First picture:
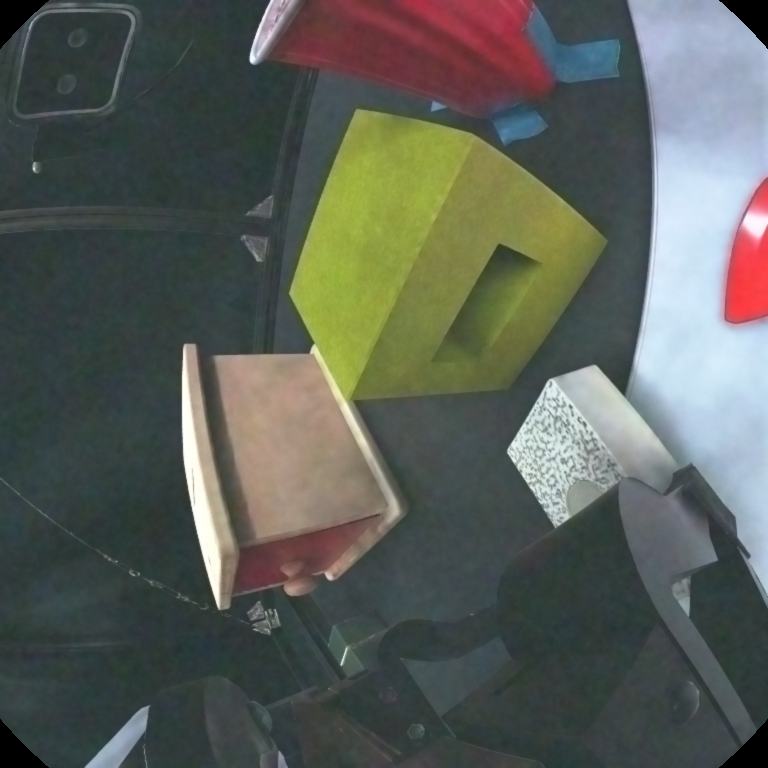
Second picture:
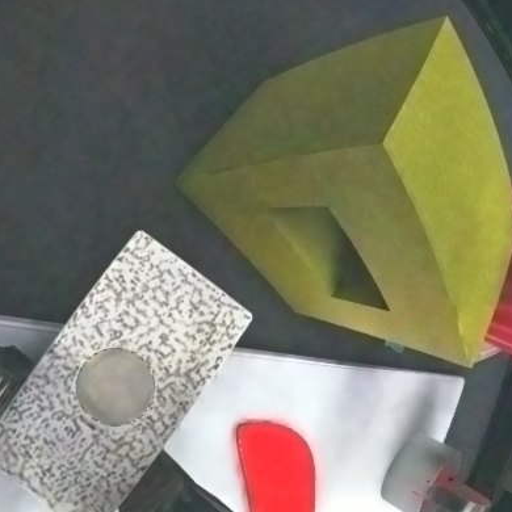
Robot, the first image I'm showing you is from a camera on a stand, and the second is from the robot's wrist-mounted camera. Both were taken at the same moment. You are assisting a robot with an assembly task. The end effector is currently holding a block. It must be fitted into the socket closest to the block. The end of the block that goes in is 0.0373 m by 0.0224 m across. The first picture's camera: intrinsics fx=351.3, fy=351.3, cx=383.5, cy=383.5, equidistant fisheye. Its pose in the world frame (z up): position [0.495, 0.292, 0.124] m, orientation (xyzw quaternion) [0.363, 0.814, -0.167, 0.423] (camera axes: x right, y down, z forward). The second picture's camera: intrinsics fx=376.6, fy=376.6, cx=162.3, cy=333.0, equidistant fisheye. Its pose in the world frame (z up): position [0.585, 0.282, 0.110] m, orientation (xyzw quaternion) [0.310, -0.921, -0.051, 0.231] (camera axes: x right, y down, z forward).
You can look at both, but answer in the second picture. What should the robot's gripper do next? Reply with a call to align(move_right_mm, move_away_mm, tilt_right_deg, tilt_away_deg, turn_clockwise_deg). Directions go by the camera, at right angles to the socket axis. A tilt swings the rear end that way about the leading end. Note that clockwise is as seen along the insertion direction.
align(28.5, -10.6, -2, 4, 19)

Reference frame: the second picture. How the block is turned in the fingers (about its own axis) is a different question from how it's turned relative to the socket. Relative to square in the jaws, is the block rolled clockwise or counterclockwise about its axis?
Counterclockwise
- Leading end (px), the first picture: [549, 409]
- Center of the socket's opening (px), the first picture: [489, 311]
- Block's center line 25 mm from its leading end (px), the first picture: [594, 468]
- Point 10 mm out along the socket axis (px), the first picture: [511, 332]
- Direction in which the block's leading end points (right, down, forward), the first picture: [-0.38, -0.69, 0.62]
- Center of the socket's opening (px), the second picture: [330, 260]
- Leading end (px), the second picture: [187, 278]
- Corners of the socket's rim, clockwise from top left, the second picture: [260, 208], [328, 206], [391, 312], [330, 296]
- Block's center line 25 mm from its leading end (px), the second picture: [135, 353]
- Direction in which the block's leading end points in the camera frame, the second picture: [0.56, -0.82, 0.13]
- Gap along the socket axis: 24.6 mm
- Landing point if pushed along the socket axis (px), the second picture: [236, 213]
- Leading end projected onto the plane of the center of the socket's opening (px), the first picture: [504, 360]
